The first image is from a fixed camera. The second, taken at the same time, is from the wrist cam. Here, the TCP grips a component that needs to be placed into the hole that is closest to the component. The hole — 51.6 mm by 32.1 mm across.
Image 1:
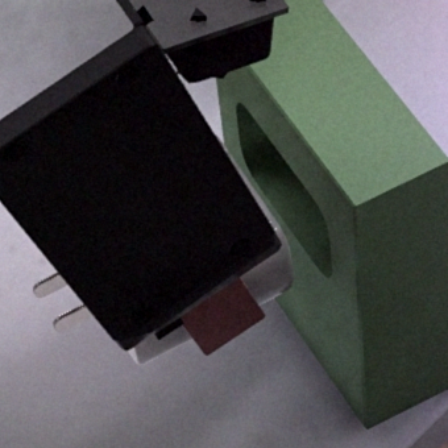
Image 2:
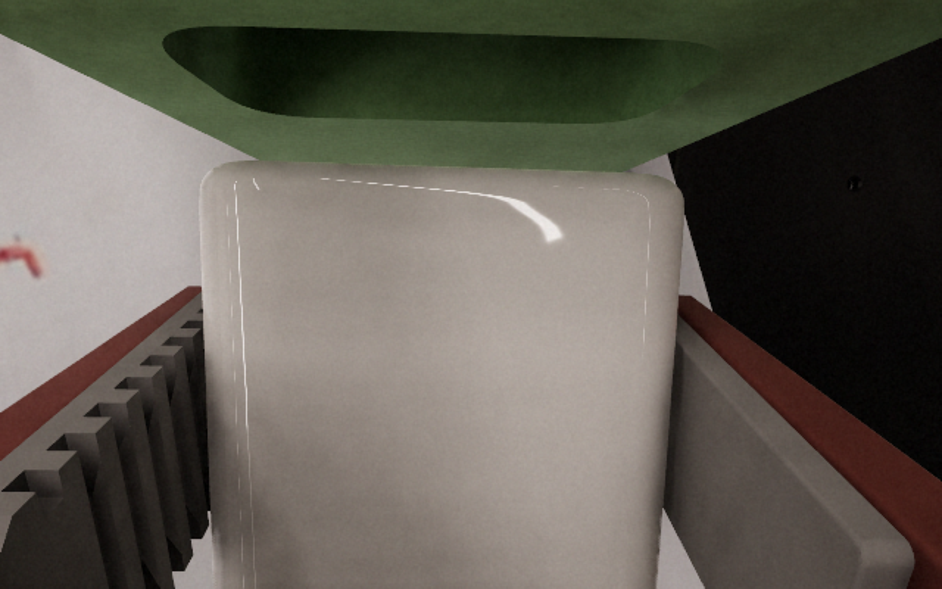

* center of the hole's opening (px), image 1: x=283, y=189
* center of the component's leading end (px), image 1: x=253, y=205
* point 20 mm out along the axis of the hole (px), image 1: x=218, y=220
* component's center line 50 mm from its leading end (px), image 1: x=91, y=288
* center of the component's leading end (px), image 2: x=446, y=174
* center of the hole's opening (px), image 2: x=448, y=88
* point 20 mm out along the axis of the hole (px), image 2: x=446, y=273
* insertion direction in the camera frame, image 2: [0.01, -1.00, -0.08]
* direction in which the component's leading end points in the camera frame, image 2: [0.02, -0.99, -0.13]
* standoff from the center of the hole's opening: 9.1 mm
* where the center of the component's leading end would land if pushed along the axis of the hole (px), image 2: x=447, y=89
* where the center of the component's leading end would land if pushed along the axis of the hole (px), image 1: x=283, y=191
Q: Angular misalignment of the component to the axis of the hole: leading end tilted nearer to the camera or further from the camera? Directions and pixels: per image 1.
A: nearer
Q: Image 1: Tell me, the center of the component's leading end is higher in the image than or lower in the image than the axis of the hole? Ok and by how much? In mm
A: lower, 0.4 mm
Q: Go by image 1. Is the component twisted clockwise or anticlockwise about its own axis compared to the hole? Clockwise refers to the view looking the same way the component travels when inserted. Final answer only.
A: clockwise
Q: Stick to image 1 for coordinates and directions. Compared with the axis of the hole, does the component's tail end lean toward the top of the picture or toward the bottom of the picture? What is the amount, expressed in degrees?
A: down, 1.3°
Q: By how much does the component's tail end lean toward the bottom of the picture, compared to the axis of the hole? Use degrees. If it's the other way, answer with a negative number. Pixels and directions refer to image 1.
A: 1.3
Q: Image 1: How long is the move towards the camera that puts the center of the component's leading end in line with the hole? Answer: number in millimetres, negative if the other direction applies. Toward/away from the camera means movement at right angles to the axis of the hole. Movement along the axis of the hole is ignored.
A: 0.6
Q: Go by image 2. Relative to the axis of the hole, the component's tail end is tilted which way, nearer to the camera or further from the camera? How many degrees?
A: further, 3.1°
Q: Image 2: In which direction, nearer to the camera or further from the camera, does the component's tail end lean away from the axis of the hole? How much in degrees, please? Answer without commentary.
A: further, 3.1°
